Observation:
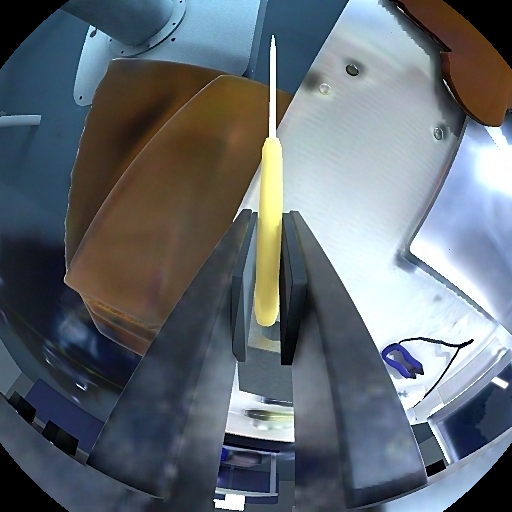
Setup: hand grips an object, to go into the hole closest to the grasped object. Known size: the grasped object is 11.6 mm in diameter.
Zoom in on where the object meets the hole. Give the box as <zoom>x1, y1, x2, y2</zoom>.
<zoom>170, 240, 310, 380</zoom>
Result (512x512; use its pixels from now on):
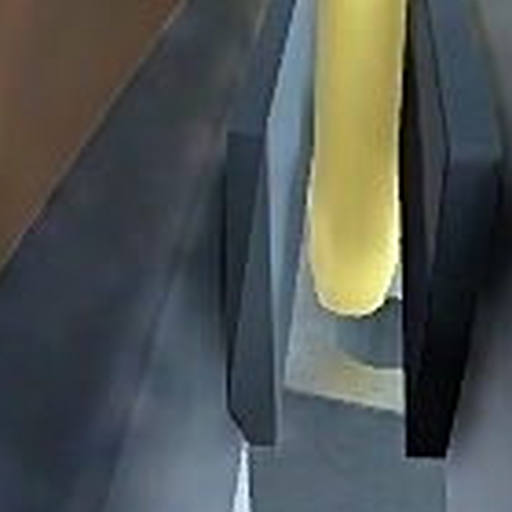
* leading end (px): (350, 304)
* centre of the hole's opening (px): (386, 331)
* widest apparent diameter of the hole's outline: 106 px
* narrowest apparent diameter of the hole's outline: 72 px
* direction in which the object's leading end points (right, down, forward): [-0.01, 0.92, 0.40]
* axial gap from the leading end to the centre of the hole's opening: 3.2 mm
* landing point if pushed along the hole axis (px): (349, 321)

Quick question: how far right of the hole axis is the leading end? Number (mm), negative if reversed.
-5.1

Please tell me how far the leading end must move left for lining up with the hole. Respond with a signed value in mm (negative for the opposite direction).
-5.1

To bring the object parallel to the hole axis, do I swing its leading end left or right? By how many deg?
left, 1°

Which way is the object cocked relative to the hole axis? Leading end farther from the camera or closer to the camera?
closer
